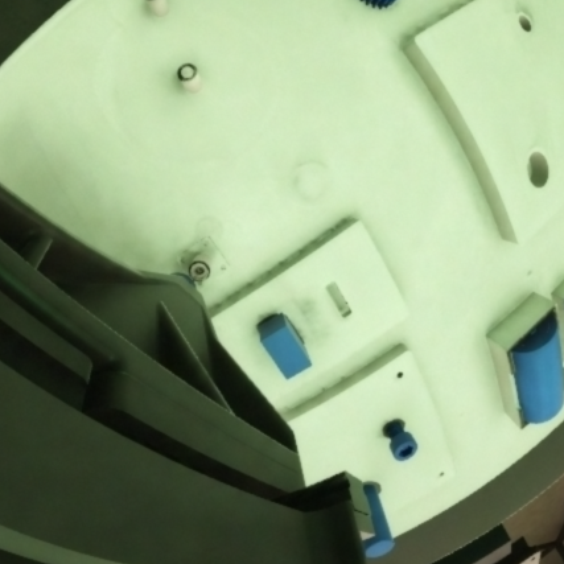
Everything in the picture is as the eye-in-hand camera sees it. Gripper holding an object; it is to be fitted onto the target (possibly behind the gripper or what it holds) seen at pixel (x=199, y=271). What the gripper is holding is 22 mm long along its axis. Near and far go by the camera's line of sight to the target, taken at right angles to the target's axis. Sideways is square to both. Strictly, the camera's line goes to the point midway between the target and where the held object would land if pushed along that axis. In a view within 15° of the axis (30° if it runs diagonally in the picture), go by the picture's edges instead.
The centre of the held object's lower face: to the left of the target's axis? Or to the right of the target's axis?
Left
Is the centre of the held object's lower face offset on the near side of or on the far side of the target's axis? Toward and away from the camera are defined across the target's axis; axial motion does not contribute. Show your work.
Leading end at (178, 289), target at (199, 271)
Gap along the axis ≈ 2.7 mm
Pushed straight on, it lands at (179, 287)
Its miss has a component of 23.1 px to the far side
Scale that way ≈ 2.45 px/mm
Offset = 23.1 / 2.45 = 9.4 mm
Answer: Far side
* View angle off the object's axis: 25 degrees
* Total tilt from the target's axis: 6 degrees
